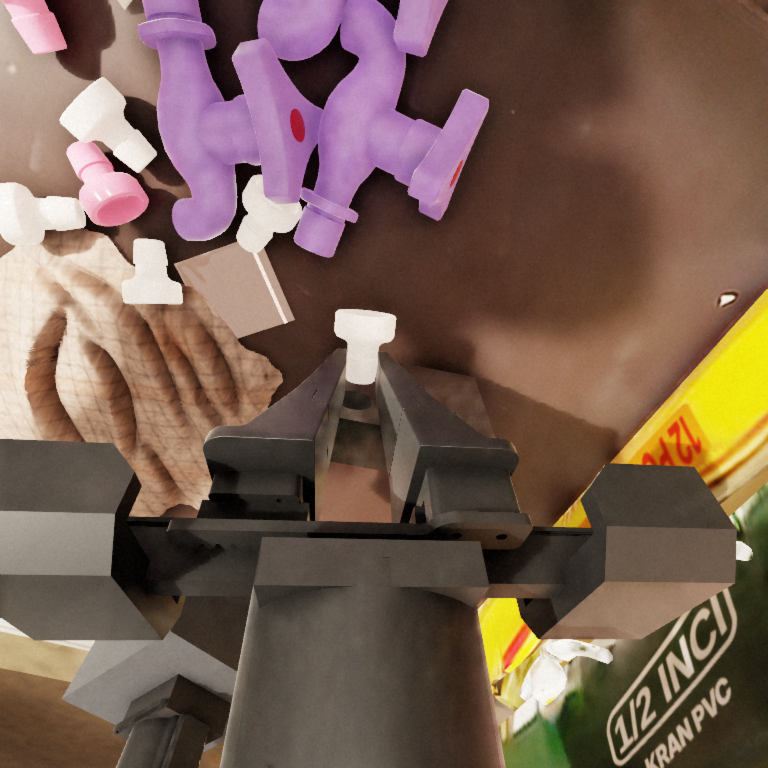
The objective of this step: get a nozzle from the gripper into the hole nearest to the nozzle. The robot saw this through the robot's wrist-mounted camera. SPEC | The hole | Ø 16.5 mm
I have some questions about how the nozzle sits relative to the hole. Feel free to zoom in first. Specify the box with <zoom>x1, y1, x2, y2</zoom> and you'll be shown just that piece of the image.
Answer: <zoom>290, 300, 430, 440</zoom>
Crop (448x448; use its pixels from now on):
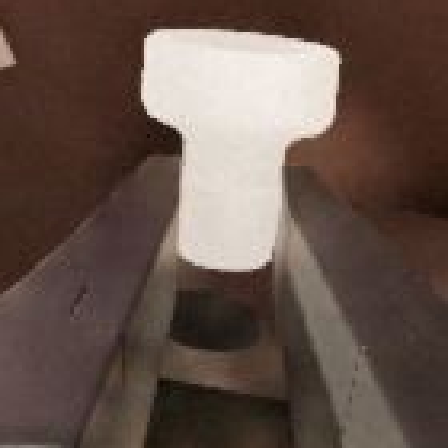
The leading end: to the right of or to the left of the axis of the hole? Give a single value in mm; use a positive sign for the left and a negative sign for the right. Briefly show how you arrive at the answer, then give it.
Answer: Leading end at (224, 258), hole at (206, 319)
Gap along the axis ≈ 9.4 mm
Pushed straight in, it lands at (213, 320)
Its miss has a component of 6.4 px to the right
Scale that way ≈ 7.45 px/mm
Offset = 6.4 / 7.45 = 0.9 mm
Answer: -0.9
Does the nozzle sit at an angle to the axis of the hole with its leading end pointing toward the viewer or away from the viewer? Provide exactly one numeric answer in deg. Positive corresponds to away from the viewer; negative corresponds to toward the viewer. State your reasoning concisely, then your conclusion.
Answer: If it were straight, the nozzle would be seen about 64° from end-on
It's seen about 74° from end-on
Its tail end leans 74 - 64 = 10° away from the viewer, so its leading end points toward the viewer
Answer: -10
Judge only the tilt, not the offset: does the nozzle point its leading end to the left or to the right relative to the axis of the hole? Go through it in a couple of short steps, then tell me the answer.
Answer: Leading end at (224, 258)
20 mm back along its center line: (238, 107)
If it were straight, that would be at (249, 116)
The difference has a component of 13.1 px to the left
At about 7.92 px/mm, that's 13.1 / 7.92 = 1.7 mm
Its tail end leans asin(1.7 / 20) = 5° that way, so its leading end points to the right
Answer: right
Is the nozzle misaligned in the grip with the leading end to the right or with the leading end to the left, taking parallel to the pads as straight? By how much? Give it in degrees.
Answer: 1 degree left
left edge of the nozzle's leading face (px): (177, 253)
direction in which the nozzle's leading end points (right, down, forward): [-0.10, 0.96, 0.27]
